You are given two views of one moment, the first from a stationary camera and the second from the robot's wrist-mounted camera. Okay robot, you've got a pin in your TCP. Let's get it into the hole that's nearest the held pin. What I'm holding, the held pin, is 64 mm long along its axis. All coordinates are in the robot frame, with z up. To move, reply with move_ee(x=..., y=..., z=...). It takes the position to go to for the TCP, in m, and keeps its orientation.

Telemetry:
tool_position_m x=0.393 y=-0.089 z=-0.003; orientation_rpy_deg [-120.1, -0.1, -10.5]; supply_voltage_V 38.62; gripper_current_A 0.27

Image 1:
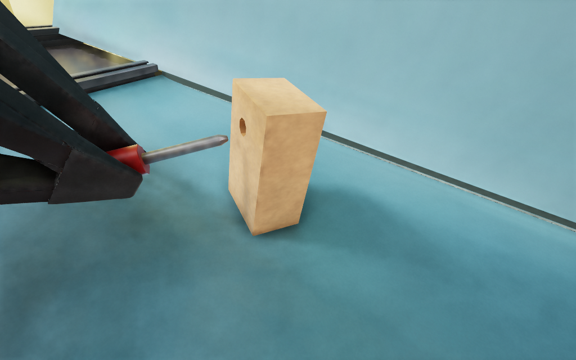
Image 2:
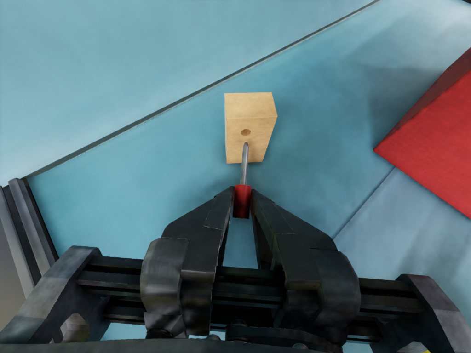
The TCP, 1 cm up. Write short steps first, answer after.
Now at x=0.393 y=-0.089 z=-0.003
Move by x=0.000 y=0.000 z=0.010
x: 0.393 + 0.000 = 0.393
y: -0.089 + 0.000 = -0.089
z: -0.003 + 0.010 = 0.007
Answer: move_ee(x=0.393, y=-0.089, z=0.007)
